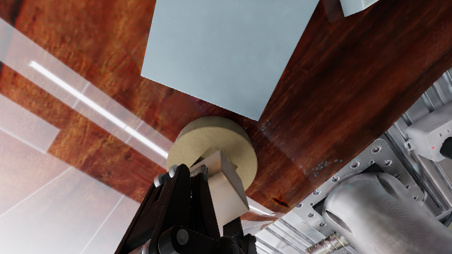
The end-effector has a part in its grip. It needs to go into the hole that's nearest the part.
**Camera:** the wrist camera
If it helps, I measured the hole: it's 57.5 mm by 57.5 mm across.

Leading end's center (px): (214, 175)
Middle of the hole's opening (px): (212, 168)
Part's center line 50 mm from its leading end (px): (213, 199)
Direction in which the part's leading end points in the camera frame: [-0.06, -0.22, 0.97]
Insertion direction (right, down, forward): [-0.04, -0.36, 0.93]
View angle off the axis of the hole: 36°
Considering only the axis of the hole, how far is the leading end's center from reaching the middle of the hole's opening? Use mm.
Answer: Can't tell exactly from this far: about 11 to 37 mm. A closer look would settle it.
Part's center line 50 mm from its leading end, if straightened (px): (213, 204)
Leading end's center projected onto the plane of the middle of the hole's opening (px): (214, 164)
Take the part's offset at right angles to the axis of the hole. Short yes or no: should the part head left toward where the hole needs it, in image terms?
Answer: Yes
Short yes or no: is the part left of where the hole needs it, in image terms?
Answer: No
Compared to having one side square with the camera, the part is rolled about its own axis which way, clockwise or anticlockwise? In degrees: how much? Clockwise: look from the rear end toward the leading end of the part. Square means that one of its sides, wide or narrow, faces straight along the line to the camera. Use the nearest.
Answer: Anticlockwise, 34°
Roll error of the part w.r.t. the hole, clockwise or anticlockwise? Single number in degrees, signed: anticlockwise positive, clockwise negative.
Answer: -17
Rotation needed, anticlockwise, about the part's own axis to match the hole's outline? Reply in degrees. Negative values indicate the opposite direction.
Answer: 17
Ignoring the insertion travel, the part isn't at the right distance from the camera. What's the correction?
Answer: Move it farther from the camera.
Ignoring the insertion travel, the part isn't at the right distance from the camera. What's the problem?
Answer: It's too close to the camera.
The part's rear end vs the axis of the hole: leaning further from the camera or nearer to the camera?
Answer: Nearer
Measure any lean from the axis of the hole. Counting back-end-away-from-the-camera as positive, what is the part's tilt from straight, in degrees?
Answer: -9 degrees
